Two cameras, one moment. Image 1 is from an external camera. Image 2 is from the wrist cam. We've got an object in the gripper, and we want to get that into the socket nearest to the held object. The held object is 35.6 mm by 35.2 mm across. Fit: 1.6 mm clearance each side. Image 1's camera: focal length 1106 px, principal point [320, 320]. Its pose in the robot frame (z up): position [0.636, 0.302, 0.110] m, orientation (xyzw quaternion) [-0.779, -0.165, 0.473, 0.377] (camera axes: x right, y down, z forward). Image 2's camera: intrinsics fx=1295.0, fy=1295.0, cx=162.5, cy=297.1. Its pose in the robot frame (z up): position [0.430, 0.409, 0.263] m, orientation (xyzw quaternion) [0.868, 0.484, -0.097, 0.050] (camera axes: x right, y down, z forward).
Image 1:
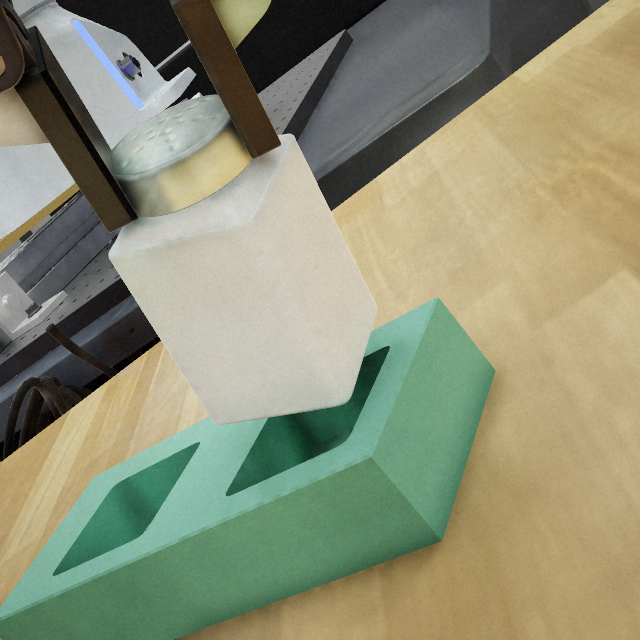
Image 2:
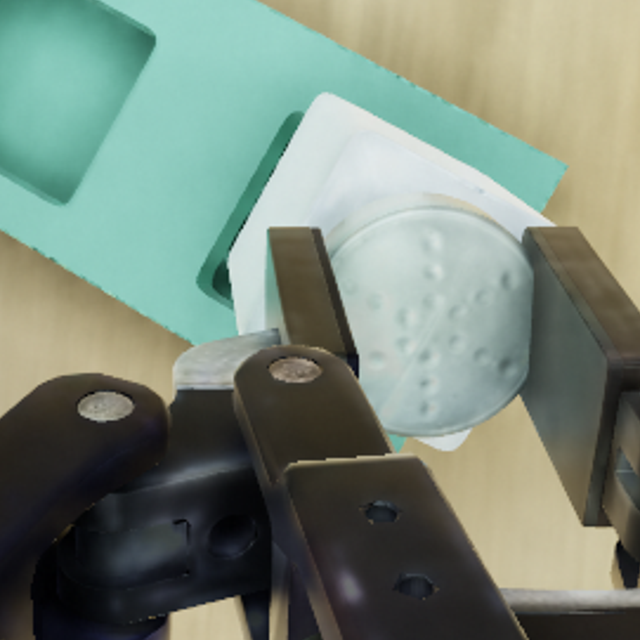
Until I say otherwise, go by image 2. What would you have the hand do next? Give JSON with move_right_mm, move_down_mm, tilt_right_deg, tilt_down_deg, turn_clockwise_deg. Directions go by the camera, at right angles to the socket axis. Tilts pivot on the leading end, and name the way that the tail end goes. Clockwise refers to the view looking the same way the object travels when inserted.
{"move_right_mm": -5.7, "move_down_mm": 3.7, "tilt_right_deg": -11, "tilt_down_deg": -15, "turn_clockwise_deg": 1}
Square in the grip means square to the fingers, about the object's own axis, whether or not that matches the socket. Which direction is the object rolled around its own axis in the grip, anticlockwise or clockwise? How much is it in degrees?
28 degrees clockwise
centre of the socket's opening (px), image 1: [308, 419]
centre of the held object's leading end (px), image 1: [299, 367]
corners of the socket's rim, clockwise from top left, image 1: [277, 401], [393, 342], [347, 442], [221, 499]
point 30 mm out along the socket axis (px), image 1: [227, 324]
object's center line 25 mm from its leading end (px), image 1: [253, 285]
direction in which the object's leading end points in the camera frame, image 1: [0.40, 0.76, 0.52]
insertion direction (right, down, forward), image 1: [0.61, 0.74, 0.27]
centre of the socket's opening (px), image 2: [331, 247]
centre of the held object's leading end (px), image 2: [359, 223]
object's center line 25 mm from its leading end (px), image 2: [380, 255]
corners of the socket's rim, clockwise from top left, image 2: [292, 105], [480, 207], [371, 392], [190, 286]
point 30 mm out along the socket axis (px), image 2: [315, 239]
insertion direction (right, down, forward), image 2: [0.22, 0.01, 0.98]
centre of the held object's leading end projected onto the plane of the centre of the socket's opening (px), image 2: [363, 227]
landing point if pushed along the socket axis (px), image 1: [326, 399]
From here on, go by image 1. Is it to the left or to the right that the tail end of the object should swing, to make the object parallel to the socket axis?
left
